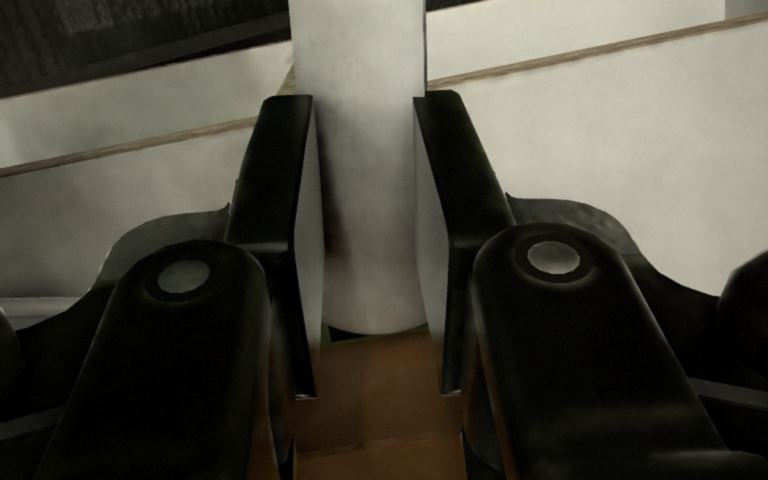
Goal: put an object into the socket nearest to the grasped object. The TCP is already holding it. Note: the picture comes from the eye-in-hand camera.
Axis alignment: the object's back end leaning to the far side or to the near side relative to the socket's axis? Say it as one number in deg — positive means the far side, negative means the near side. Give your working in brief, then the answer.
If it were straight, the object would be seen about 60° from end-on
It's seen about 61° from end-on
Its back end leans 61 - 60 = 1° to the far side, so its leading end points to the near side
Answer: +1
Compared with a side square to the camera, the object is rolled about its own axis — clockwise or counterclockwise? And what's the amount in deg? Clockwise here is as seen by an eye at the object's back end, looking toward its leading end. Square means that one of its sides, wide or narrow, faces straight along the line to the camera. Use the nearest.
Clockwise, 8 degrees
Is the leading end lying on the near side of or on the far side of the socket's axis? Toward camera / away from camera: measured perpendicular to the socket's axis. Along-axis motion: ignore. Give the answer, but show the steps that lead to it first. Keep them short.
Leading end at [377, 330], socket at [377, 320]
Gap along the axis ≈ 2.1 mm
Pushed straight in, it lands at [379, 341]
Its miss has a component of 21.7 px to the near side
Scale that way ≈ 3.04 px/mm
Offset = 21.7 / 3.04 = 7.1 mm
Answer: Near side
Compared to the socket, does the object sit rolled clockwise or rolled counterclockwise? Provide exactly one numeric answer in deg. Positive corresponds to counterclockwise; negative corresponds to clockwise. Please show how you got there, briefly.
Across its leading end, its midline runs from [355, 330] to [400, 330]
Matched to the socket, that would run from [355, 332] to [400, 329]
So it's rolled about 10° clockwise
Answer: -10
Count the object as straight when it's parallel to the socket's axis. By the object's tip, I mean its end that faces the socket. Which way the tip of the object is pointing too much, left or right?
It points too much to the left.
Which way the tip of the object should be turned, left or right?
It should be turned to the right.
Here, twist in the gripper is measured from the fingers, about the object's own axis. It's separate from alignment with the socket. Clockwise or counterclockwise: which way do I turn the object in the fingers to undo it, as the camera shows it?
counterclockwise
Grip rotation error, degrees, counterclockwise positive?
-9°
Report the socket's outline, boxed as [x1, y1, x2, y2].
[324, 298, 433, 343]
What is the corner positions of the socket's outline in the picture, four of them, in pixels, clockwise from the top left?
[325, 315], [426, 298], [433, 324], [324, 343]
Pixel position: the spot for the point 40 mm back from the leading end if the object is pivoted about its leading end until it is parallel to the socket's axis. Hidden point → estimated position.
[330, 79]
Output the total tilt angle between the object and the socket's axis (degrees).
7 degrees
